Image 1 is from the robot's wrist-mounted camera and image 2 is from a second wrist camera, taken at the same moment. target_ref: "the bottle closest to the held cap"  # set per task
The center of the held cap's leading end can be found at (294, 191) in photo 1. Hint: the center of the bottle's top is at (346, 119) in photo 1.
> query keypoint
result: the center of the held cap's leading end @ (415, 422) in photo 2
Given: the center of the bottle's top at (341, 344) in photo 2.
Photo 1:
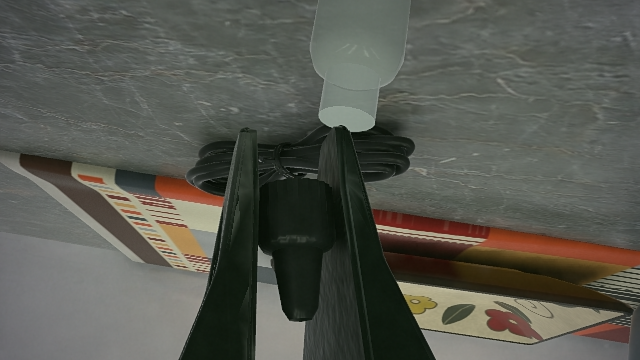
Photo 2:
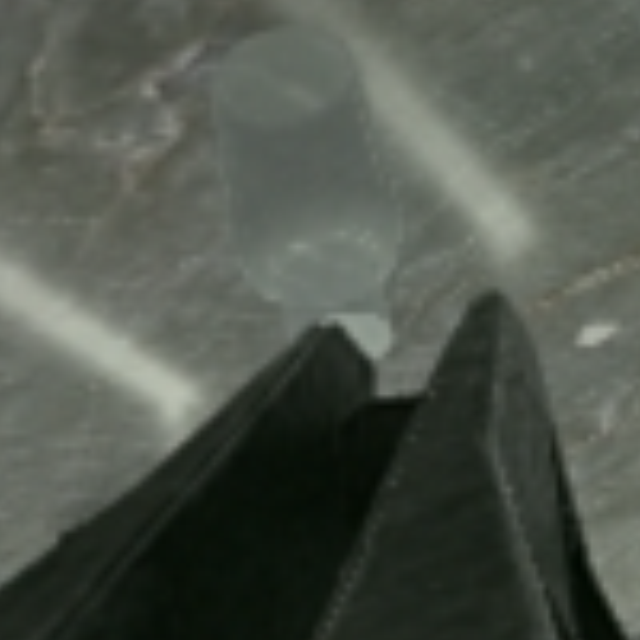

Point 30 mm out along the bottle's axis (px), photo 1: (325, 262)
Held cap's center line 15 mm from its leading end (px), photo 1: (298, 264)
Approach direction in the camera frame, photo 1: [0.15, -0.93, 0.33]
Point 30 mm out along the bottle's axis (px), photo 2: (394, 584)
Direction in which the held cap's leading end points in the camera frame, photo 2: [-0.05, -0.88, 0.47]
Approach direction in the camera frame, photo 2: [-0.21, -0.79, 0.58]
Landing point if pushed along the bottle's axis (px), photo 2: (385, 299)
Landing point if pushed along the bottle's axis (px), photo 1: (306, 120)
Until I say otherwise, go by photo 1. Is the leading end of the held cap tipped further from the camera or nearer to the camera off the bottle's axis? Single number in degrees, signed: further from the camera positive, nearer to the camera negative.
2
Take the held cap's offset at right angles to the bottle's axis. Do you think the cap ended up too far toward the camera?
No
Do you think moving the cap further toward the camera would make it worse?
No
